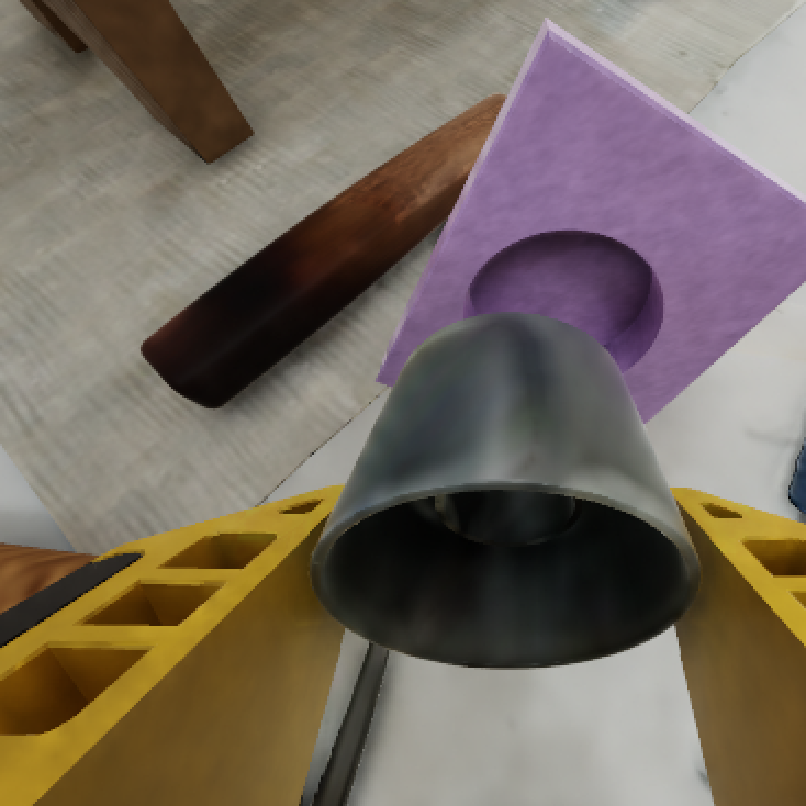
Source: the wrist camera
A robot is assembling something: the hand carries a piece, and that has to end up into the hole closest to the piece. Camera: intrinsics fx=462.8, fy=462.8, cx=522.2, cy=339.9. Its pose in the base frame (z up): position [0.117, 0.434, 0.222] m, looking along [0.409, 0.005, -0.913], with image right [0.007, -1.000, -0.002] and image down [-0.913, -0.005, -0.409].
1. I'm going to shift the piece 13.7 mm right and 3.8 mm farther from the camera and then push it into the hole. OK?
Not yet. Swing the piece's back end 3° farther from the camera, pivoting on its leading end. Then make that move, and push it straight in.
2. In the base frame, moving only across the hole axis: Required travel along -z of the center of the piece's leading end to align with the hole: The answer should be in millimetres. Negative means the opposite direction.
2.8
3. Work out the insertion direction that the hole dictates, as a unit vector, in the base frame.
[0.90, 0.00, -0.44]
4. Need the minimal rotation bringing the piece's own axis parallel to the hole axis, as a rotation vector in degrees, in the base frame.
[0, -3, 0]
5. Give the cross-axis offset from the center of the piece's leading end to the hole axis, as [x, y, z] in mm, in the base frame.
[-1.4, -13.9, -2.8]
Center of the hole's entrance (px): (562, 321)
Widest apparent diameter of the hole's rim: 202 px
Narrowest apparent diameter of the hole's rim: 159 px
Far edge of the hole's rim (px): (562, 390)
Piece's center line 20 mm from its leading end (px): (509, 473)
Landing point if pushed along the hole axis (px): (514, 312)
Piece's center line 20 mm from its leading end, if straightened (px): (509, 476)
